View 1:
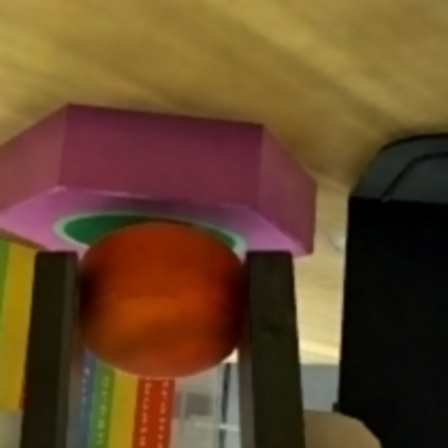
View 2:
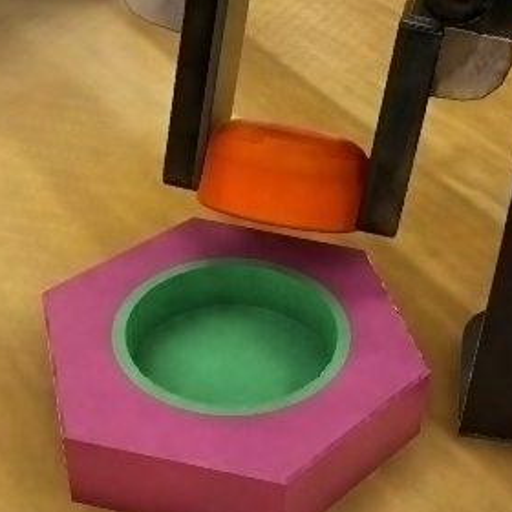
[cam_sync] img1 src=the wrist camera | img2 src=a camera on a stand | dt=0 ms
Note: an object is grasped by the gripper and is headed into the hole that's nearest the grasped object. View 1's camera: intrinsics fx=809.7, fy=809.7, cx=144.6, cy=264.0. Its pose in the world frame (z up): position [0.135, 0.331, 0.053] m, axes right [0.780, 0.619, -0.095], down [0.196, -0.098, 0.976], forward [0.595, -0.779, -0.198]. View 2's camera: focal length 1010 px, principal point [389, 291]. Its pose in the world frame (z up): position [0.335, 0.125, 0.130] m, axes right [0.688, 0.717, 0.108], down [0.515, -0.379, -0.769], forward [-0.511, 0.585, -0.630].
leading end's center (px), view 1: [161, 276]
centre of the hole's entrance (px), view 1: [149, 238]
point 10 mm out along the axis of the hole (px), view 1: [144, 286]
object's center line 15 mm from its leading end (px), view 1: [158, 346]
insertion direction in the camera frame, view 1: [0.09, -0.98, 0.20]
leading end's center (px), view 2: [279, 214]
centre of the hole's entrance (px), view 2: [233, 329]
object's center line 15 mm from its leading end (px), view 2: [294, 130]
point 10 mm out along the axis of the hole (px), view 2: [233, 283]
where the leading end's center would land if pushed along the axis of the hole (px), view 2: [277, 264]
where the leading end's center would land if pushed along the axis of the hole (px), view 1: [167, 215]

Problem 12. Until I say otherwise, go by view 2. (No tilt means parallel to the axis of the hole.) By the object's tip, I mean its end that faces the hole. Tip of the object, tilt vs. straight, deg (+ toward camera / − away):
26.6°

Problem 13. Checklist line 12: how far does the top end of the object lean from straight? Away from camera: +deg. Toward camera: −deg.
26.6°

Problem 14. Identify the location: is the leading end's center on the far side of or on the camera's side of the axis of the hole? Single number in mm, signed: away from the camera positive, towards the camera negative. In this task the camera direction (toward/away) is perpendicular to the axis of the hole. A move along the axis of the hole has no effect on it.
+18.3

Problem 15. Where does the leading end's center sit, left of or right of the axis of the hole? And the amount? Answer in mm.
right, 7.2 mm

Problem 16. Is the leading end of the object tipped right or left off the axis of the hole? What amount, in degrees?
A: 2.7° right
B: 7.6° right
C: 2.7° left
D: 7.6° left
D

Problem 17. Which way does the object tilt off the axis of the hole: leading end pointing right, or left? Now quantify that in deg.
left, 7.6°

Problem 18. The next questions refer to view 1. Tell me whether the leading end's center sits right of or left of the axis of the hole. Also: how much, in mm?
right, 3.0 mm
